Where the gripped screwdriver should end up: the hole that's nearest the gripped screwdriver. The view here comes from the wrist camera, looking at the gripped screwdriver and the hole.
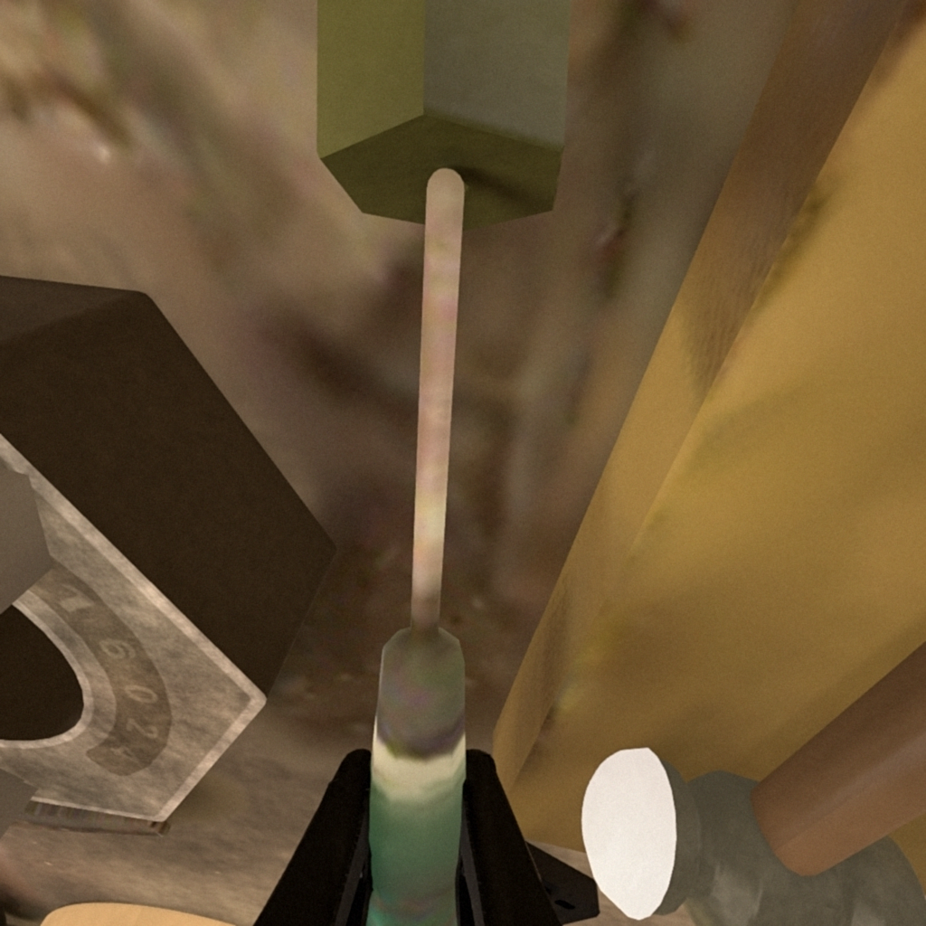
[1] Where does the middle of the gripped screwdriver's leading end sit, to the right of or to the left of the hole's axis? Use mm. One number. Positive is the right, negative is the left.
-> -0.1
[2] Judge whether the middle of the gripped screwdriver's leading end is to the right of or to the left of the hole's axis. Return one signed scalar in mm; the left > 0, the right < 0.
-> 0.1
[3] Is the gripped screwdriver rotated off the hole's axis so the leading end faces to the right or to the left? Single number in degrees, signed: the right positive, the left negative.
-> 1
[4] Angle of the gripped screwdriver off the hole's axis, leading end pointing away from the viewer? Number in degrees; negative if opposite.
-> -14
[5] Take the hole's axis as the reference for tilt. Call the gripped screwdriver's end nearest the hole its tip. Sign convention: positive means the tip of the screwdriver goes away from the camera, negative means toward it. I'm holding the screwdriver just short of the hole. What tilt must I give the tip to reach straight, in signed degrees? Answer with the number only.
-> 14
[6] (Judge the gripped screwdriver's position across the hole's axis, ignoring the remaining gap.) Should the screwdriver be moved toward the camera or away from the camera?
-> away from the camera
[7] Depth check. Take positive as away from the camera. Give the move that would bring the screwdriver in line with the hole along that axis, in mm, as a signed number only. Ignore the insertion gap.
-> +5.6
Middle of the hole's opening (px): (447, 187)
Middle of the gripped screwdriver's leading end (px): (446, 168)
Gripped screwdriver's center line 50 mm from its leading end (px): (426, 581)
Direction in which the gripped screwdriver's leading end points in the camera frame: [0.07, -0.94, -0.33]
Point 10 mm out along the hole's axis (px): (444, 276)
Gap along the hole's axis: 0.5 mm
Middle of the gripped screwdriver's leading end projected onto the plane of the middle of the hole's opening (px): (446, 163)
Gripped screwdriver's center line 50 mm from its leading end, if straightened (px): (434, 630)
